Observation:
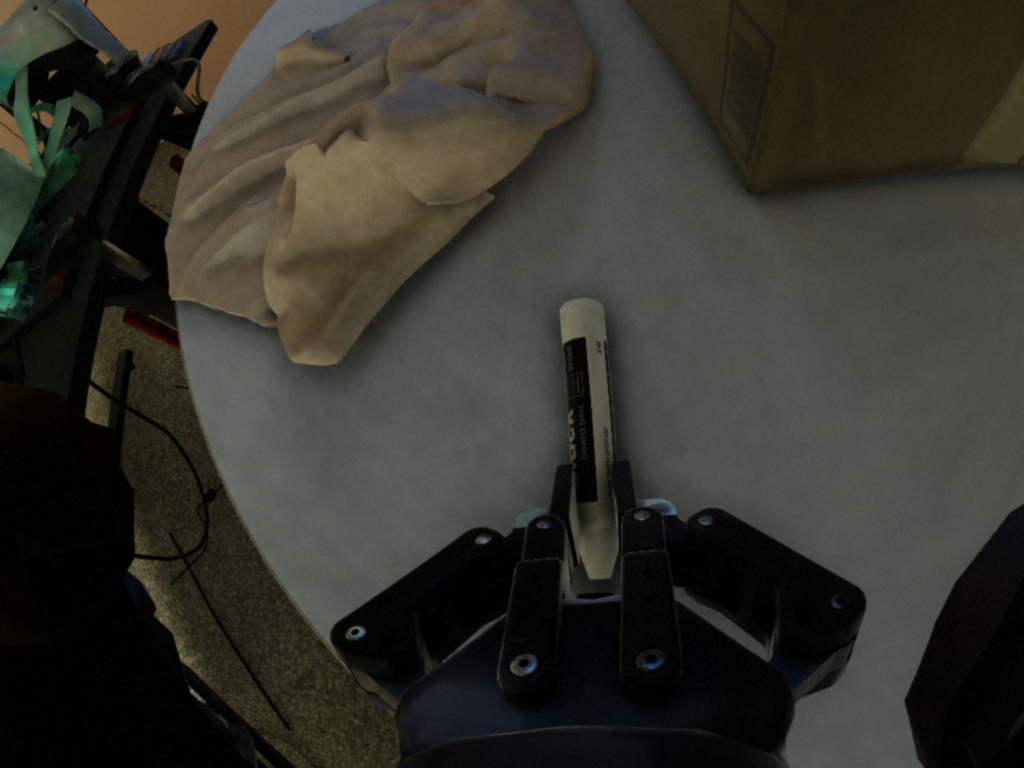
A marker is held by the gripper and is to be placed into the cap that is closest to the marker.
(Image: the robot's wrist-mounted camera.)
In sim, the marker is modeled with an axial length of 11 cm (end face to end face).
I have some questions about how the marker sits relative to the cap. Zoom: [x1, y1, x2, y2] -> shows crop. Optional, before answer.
[530, 460, 700, 630]
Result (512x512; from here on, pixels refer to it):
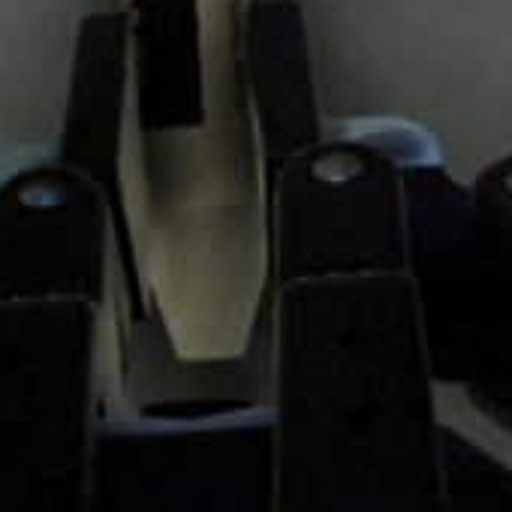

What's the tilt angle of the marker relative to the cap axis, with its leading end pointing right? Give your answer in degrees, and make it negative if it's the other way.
0

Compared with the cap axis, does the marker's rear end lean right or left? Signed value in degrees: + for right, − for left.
0

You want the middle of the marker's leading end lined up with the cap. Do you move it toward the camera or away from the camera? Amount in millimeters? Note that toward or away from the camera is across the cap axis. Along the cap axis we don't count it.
Can't tell exactly from this view: probably between 2.0 mm toward and 12.0 mm away. I'd look again from closer, or from another side.

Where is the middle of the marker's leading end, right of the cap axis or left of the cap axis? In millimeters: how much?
Right, 1.9 mm

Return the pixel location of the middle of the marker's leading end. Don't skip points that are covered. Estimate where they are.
(211, 356)

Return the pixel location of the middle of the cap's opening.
(197, 408)

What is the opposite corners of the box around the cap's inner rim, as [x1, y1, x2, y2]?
[140, 401, 254, 416]

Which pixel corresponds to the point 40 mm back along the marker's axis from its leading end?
(194, 40)

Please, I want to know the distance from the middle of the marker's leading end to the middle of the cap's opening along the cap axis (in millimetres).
6.8 mm

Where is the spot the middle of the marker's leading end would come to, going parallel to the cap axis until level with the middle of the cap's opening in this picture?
(212, 410)
